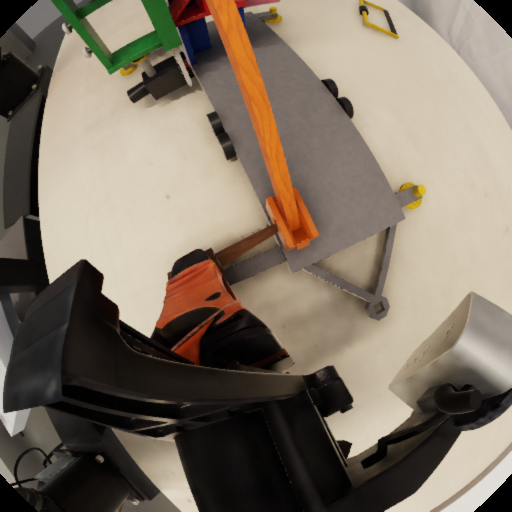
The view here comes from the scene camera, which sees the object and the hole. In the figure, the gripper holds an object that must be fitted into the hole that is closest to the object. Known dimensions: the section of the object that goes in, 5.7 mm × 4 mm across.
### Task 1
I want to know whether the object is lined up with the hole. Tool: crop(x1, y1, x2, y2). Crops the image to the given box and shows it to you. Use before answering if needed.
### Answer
crop(210, 180, 310, 280)
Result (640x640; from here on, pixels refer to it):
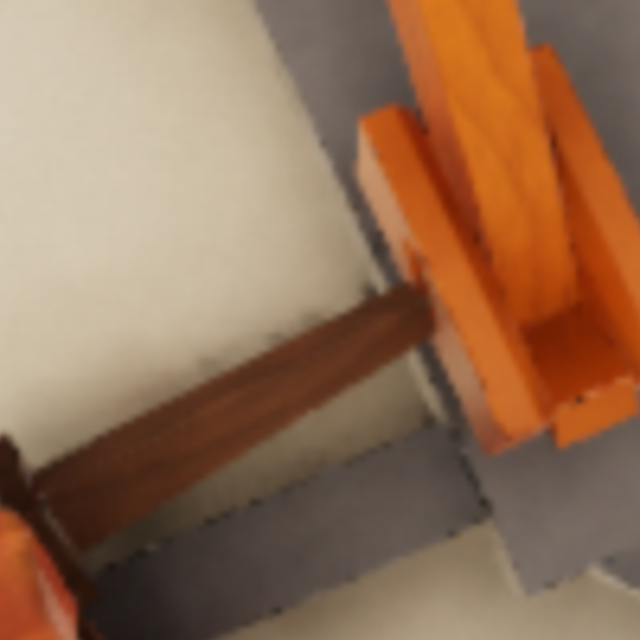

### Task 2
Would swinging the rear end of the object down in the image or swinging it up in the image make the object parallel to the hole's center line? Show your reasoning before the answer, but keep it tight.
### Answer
Leading end at (423, 306)
30 mm back along its center line: (147, 462)
If it were straight, that would be at (136, 438)
The difference has a component of 25.9 px down in the image
At about 10.61 px/mm, that's 25.9 / 10.61 = 2.4 mm
Its rear end leans asin(2.4 / 30) = 5° that way, so its leading end points up in the image
So: Up

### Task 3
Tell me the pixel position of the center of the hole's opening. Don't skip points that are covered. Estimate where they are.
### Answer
(420, 279)

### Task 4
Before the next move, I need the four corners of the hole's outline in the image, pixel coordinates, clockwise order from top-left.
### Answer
(401, 232), (419, 261), (440, 325), (422, 295)

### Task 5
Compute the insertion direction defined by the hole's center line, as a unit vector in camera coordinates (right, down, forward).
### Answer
[0.91, -0.42, -0.02]

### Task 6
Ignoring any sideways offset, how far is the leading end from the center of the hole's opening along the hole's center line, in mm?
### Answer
1.2 mm

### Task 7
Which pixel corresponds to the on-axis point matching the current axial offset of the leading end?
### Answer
(409, 284)

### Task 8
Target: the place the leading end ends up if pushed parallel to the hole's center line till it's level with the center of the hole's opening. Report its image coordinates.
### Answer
(435, 301)

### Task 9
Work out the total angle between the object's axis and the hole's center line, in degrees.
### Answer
7°
